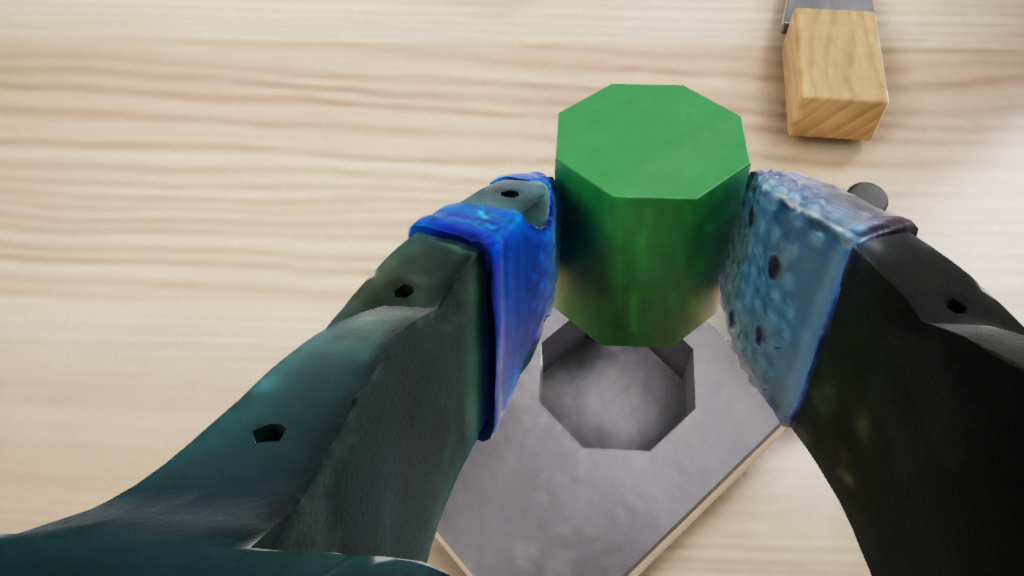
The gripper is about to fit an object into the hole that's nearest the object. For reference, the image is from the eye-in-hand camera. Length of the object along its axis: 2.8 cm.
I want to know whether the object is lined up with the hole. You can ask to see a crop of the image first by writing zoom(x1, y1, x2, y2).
zoom(380, 16, 940, 576)
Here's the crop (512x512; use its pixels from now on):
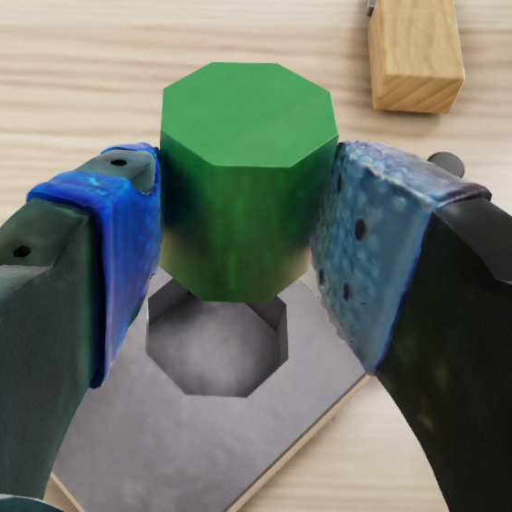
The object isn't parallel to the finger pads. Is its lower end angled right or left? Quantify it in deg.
0°
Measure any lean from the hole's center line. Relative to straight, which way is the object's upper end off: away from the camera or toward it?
Its upper end is off away from the camera.
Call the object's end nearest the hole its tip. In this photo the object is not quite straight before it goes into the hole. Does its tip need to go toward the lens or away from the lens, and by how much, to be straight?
Away from the lens, 15°
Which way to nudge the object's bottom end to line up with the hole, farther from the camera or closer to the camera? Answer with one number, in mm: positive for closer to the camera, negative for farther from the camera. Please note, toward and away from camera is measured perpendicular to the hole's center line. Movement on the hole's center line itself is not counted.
0
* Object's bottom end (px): (231, 247)
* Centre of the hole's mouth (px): (216, 328)
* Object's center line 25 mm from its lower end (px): (245, 126)
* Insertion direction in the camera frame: [0.04, 0.47, 0.88]
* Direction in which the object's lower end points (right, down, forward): [0.03, 0.68, 0.73]
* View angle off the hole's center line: 23°
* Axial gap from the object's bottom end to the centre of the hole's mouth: 35 mm
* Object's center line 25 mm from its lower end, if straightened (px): (246, 161)
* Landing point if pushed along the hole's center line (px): (217, 327)
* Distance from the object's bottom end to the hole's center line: 0 mm
